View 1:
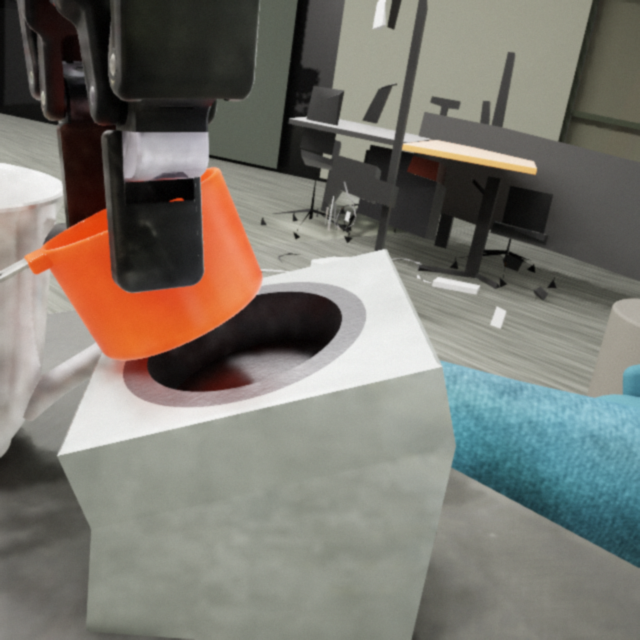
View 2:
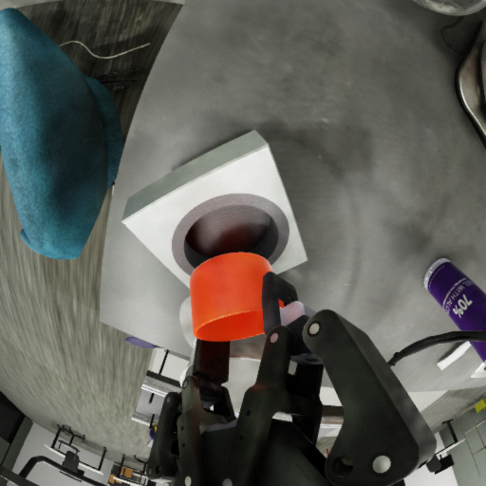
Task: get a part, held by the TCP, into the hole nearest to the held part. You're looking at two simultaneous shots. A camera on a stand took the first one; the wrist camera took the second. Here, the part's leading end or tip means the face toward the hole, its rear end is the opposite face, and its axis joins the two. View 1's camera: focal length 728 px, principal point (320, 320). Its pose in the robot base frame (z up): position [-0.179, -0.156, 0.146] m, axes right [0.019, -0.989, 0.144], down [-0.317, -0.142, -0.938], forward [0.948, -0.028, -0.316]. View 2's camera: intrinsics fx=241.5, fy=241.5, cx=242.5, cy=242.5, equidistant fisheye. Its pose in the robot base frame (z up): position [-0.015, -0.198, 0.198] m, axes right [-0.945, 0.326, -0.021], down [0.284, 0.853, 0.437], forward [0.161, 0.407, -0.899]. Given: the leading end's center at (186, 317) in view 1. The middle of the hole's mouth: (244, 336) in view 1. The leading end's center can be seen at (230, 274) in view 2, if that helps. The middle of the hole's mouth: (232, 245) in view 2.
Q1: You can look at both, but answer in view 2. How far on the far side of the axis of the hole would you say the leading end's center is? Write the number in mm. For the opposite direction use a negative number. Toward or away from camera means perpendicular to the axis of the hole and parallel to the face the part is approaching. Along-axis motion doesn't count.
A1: 18.1

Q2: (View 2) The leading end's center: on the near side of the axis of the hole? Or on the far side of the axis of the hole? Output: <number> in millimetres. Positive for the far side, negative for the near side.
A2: 18.1

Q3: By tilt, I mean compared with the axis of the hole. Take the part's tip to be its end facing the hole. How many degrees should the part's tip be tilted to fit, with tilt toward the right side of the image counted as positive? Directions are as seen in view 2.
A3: -2°

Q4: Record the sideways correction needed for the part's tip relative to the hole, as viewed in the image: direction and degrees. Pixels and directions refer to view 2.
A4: Left, 2°

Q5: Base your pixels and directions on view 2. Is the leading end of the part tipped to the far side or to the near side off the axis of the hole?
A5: near side

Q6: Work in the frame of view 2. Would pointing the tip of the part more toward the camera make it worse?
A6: Yes
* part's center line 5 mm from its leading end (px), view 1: (179, 302)
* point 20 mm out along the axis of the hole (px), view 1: (225, 271)
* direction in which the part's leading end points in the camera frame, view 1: [0.38, 0.86, 0.34]
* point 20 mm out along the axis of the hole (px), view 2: (239, 271)
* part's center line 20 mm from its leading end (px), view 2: (236, 303)
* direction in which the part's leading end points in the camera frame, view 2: [-0.20, -0.79, 0.58]
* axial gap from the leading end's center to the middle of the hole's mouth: 5.4 mm
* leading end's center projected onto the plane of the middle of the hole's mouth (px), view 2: (228, 267)
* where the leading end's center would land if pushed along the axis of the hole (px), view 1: (192, 333)
